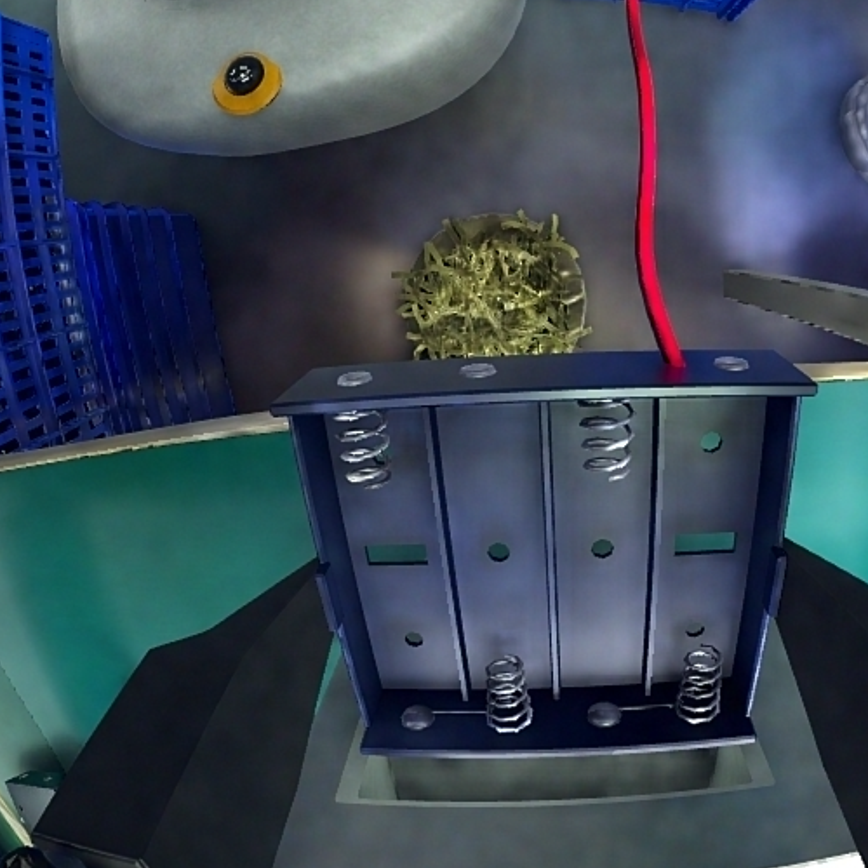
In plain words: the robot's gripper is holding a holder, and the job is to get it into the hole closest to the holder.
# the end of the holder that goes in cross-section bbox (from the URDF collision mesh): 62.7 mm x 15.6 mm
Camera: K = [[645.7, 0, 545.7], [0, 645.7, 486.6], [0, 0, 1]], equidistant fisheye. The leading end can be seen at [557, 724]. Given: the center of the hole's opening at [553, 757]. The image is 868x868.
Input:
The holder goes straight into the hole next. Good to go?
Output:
No. Swing the holder's rear end 4° away from the camera, pivoting on its leading end. Move the holder 4 mm away from the camera. Then push it straight in.

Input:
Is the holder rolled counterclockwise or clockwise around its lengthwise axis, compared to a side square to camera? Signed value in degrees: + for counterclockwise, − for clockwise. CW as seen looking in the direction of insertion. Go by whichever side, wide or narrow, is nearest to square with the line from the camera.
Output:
-1

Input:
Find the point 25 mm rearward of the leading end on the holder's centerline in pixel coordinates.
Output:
[552, 602]

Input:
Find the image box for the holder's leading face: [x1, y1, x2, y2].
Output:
[361, 681, 755, 758]

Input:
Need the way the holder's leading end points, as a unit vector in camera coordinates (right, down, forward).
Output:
[0.04, 0.90, 0.43]

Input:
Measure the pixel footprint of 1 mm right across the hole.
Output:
5.6

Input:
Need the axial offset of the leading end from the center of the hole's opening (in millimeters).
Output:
12

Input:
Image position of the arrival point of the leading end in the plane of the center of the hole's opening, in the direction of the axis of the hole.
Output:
[558, 772]

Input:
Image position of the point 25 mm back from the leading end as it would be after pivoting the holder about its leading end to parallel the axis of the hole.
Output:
[553, 595]
